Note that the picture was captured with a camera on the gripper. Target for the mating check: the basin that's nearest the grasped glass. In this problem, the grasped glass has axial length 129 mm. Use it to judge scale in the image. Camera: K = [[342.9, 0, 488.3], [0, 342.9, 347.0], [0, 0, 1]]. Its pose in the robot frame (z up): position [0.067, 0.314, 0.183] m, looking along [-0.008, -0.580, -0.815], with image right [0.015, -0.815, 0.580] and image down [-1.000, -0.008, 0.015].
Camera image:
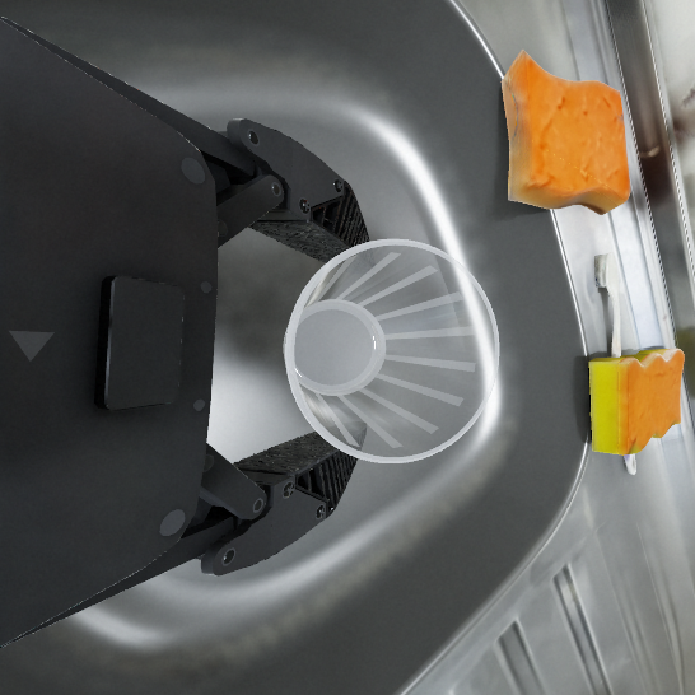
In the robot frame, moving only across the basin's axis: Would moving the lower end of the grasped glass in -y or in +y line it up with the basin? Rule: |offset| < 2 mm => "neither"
+y
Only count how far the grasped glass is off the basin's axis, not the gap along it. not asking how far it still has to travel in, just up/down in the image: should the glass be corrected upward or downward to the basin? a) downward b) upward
b
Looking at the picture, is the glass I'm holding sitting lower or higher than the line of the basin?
lower
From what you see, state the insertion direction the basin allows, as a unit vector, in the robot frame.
[0.00, 0.00, -1.00]
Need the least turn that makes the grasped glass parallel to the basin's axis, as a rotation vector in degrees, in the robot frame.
[-2, 0, 0]
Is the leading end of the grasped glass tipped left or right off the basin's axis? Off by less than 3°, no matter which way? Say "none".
none
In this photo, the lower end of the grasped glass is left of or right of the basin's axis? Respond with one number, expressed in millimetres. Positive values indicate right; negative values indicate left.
23.2
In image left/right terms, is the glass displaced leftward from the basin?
No
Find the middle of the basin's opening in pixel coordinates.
(294, 342)
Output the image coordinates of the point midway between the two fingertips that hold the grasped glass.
(373, 348)
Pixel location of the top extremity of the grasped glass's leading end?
(334, 304)
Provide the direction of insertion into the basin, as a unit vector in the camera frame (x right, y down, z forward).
[-0.58, -0.02, 0.81]
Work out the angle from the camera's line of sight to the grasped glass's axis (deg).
13°
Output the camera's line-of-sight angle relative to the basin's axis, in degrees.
6°
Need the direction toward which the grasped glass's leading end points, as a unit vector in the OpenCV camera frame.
[-0.61, -0.01, 0.80]
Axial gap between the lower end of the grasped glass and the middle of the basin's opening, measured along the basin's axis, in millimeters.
Can't tell exactly when looking along the axis: about 6 to 35 mm. A side view would settle it.
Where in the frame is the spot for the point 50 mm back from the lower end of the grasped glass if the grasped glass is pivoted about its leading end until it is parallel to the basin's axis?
(352, 348)
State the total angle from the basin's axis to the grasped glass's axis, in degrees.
2°
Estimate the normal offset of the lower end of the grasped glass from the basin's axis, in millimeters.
23.5 mm
